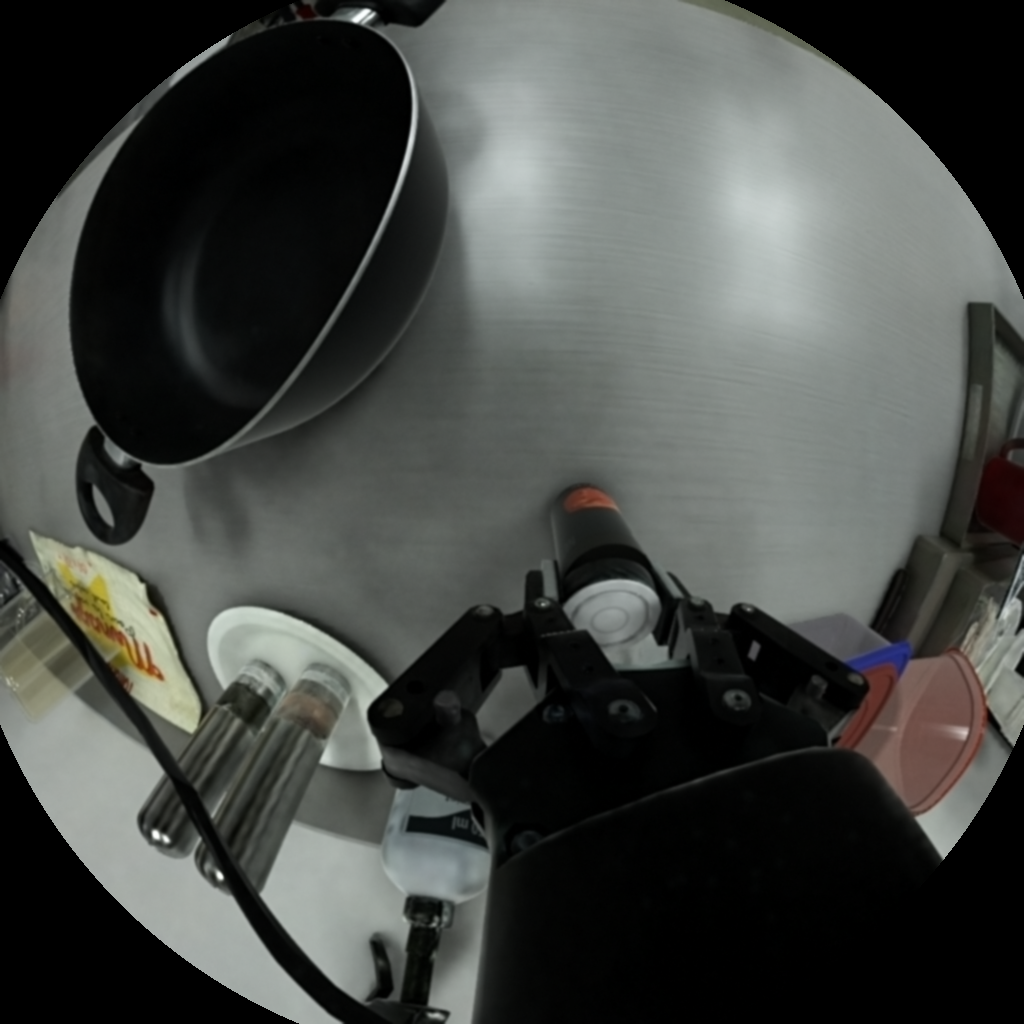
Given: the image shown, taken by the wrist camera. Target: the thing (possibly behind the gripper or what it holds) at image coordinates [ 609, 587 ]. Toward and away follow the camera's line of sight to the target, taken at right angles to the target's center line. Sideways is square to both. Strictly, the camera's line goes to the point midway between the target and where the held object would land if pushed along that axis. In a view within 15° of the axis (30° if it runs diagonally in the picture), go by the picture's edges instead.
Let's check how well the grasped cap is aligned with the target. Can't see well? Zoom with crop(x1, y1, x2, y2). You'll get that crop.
crop(490, 460, 700, 670)
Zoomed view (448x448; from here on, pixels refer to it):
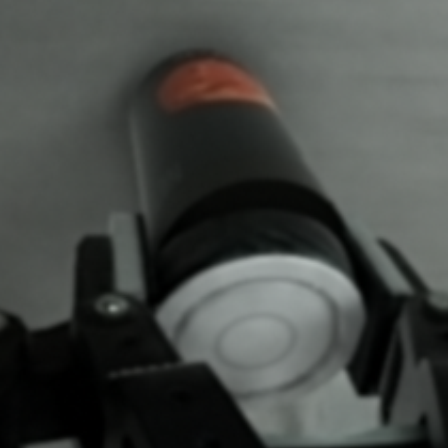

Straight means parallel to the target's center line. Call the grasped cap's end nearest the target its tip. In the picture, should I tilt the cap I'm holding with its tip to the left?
Yes

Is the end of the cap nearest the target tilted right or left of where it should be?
right

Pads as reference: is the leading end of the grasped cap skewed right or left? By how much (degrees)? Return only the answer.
0°

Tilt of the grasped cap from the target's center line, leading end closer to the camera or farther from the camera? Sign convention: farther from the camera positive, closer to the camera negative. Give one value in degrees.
-10

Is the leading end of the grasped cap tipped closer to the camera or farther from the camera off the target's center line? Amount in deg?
Closer, 10°

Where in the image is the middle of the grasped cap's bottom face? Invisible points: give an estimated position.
[245, 293]

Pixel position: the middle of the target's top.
[254, 271]

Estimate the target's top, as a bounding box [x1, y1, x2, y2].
[153, 178, 352, 353]

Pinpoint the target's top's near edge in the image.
[225, 184]

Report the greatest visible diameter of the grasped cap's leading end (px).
212 px

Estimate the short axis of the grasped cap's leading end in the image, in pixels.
149 px

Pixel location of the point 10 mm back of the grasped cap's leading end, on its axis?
[253, 331]

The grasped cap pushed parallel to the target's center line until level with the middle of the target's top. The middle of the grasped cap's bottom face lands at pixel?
[240, 274]
